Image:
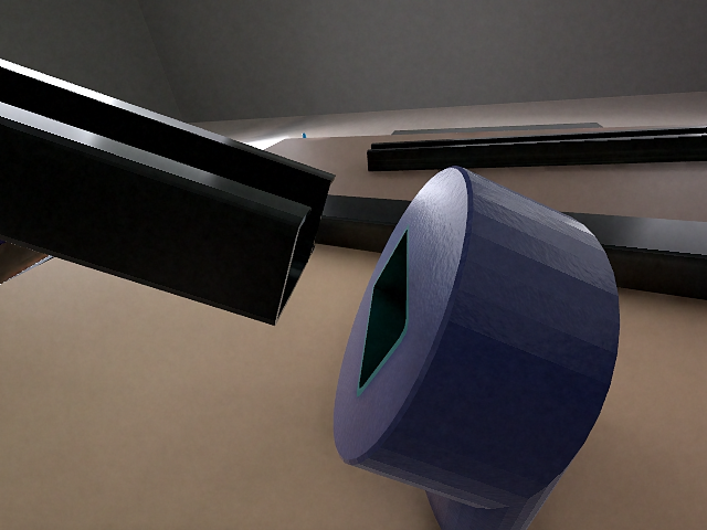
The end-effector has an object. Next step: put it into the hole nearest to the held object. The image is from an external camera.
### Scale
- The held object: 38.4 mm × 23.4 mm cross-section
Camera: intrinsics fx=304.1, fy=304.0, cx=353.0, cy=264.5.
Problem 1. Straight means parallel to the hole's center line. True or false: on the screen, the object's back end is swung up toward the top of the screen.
False

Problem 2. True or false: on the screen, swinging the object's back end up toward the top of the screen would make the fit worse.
False

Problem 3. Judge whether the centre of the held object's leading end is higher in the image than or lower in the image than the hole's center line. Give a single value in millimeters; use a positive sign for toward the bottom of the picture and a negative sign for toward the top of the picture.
-7.0

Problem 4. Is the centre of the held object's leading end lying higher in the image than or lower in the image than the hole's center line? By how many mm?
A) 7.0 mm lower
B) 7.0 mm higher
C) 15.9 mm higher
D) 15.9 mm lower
B

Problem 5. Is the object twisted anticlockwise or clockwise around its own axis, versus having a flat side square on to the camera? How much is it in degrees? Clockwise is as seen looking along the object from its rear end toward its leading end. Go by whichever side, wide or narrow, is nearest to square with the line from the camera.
Clockwise, 26 degrees

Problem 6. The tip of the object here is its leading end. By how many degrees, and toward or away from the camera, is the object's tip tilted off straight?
2 degrees, toward the camera.

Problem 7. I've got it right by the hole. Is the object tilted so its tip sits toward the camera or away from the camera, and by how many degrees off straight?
Tip toward the camera, 2°

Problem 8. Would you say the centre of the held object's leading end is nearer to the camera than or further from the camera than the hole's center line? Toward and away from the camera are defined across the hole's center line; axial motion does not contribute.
Nearer

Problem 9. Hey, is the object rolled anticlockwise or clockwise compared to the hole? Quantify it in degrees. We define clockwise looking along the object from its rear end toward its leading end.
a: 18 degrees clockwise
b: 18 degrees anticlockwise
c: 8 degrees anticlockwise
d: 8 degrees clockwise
c

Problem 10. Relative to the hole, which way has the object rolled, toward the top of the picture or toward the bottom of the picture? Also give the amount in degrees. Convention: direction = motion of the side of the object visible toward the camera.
Up, 8 degrees

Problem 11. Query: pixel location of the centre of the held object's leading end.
(309, 240)

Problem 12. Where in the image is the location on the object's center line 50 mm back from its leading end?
(94, 168)

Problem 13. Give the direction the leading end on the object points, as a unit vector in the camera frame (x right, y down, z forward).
[0.95, 0.31, 0.06]

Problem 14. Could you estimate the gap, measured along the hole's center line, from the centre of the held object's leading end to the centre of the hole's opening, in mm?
23.7 mm

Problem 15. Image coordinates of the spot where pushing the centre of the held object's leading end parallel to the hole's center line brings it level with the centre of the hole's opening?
(402, 278)

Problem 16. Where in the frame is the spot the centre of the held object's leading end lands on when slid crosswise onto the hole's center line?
(300, 267)

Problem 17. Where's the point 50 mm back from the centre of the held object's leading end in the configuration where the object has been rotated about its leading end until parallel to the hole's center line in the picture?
(92, 151)
